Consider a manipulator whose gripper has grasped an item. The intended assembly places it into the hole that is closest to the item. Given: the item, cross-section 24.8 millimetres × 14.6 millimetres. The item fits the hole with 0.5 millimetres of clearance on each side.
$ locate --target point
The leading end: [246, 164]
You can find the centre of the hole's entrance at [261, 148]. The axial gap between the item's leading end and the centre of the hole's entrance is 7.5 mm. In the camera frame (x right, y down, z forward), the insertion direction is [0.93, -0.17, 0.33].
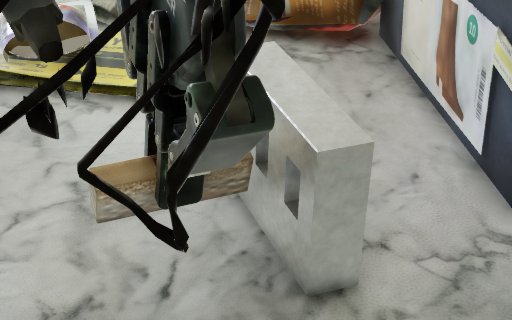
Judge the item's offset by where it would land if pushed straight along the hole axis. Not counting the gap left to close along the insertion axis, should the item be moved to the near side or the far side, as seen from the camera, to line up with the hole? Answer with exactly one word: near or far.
near

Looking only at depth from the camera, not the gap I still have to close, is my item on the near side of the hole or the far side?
It's on the far side.

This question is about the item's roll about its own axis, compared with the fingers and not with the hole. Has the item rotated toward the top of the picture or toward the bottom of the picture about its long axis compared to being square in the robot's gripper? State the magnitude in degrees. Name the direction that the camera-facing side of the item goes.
down, 7°

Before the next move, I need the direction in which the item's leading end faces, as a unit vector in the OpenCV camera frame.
[0.93, -0.19, 0.32]

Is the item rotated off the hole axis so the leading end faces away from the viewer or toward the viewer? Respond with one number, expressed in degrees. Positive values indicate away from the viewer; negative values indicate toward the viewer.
-1

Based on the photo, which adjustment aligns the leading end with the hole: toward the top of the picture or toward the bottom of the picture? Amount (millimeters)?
up, 6 mm

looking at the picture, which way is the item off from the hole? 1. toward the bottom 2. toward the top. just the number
1

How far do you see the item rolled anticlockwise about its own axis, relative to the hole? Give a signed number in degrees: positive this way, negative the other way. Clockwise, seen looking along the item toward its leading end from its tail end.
-19

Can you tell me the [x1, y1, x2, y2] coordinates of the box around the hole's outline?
[255, 117, 269, 179]

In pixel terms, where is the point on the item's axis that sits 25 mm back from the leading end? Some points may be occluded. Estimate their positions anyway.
[196, 174]

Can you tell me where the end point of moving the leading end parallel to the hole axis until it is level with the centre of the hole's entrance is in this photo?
[260, 161]

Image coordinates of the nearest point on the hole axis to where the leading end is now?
[247, 151]

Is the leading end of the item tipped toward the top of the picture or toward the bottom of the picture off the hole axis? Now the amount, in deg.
up, 1°

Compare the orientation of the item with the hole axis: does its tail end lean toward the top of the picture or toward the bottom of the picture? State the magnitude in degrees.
down, 1°

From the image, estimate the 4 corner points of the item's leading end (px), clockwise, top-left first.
[243, 136], [254, 158], [248, 191], [238, 169]
